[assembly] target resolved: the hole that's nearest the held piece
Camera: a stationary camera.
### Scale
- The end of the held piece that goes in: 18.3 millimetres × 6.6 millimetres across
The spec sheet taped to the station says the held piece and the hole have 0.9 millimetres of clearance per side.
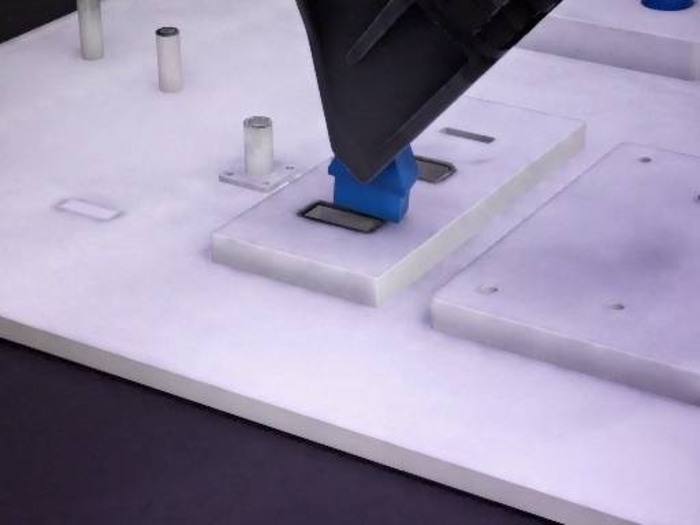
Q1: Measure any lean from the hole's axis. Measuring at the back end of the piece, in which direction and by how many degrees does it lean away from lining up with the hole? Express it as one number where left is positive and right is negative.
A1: -4°
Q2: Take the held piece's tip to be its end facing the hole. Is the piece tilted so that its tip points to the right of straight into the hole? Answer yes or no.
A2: no
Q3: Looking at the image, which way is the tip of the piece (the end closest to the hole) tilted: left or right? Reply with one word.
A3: left
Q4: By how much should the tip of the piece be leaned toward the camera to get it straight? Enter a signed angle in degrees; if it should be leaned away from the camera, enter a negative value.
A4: 13°
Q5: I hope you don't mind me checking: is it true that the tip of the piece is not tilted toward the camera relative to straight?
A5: Yes
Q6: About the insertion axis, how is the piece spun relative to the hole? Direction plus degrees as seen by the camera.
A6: CCW 9°
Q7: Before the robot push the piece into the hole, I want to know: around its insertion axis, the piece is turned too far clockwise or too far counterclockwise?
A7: Too far counterclockwise
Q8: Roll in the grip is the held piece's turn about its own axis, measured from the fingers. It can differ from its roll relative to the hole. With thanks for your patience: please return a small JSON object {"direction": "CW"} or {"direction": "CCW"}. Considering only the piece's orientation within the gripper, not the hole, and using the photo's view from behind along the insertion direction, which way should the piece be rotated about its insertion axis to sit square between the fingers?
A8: {"direction": "CW"}
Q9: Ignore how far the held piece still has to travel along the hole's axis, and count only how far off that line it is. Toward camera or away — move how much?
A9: 1.3 mm away from the camera.
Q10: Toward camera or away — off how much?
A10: 1.3 mm toward the camera.
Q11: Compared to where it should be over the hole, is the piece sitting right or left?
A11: right
